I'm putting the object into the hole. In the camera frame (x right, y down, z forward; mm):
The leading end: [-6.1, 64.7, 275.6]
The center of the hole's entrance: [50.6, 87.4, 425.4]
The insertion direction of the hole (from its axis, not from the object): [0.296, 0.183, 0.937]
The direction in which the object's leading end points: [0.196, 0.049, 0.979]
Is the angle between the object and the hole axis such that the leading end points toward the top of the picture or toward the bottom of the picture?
up

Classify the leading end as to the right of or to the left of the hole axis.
left

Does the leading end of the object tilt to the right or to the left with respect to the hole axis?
left

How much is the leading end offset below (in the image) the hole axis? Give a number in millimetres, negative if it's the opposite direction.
+6.4
